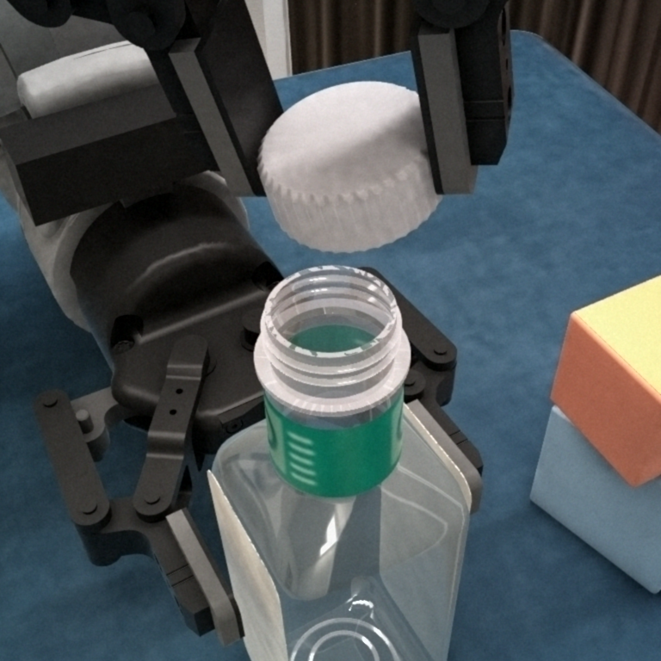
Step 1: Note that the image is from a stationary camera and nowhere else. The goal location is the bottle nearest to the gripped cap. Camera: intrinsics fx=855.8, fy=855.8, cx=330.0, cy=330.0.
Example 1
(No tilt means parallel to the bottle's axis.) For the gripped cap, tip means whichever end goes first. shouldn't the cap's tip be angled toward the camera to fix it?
yes
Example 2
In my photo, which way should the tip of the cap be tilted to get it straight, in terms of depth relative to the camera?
Toward the camera
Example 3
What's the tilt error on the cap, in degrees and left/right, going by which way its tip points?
12° right
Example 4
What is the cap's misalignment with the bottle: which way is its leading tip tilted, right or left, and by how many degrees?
Right, 12 degrees
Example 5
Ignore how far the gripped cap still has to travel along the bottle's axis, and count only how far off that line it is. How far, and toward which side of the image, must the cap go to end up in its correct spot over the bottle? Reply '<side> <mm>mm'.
left 7mm
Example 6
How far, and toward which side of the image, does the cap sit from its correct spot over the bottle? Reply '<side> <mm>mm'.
right 7mm
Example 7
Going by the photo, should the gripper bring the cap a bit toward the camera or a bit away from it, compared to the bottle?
A bit toward the camera, 4 mm.
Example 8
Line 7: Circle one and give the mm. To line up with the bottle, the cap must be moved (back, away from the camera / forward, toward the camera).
Forward, toward the camera, 4 mm
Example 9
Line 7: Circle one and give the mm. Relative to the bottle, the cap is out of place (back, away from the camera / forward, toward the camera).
Back, away from the camera, 4 mm
